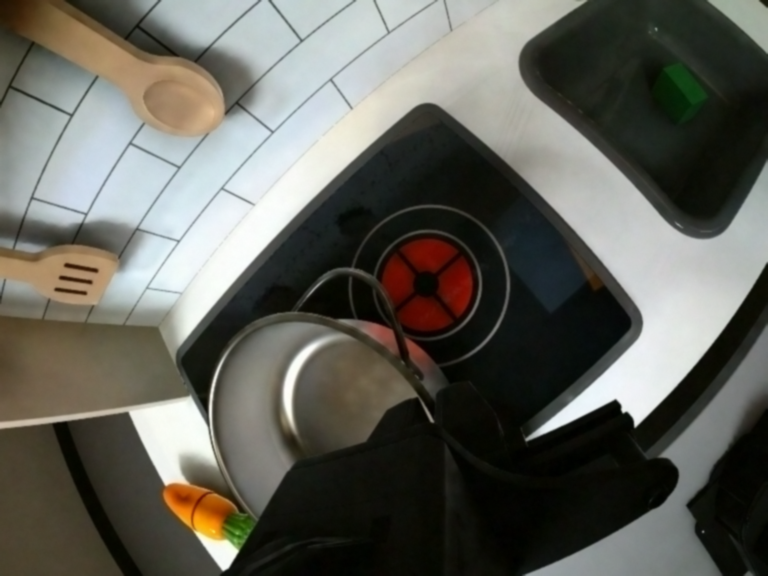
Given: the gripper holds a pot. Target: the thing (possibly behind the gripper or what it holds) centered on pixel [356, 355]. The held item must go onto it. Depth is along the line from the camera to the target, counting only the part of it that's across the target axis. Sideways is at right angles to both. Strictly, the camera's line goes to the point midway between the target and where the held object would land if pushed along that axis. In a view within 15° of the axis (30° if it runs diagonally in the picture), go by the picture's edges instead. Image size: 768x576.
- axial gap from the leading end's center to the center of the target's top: 18.3 mm
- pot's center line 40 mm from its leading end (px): (321,451)
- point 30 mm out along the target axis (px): (333,360)
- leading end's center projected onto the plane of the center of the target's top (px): (374,413)
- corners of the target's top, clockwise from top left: (427,109), (635,323), (302,552), (178,360)
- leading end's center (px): (362,421)
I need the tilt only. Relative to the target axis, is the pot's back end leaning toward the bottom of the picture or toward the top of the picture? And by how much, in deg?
down, 3 deg
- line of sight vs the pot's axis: 34 deg
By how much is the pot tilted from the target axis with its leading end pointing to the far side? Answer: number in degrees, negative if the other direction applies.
-7
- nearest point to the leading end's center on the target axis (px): (343,358)
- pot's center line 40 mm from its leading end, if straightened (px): (328,444)
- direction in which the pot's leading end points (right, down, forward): [0.38, 0.00, 0.92]
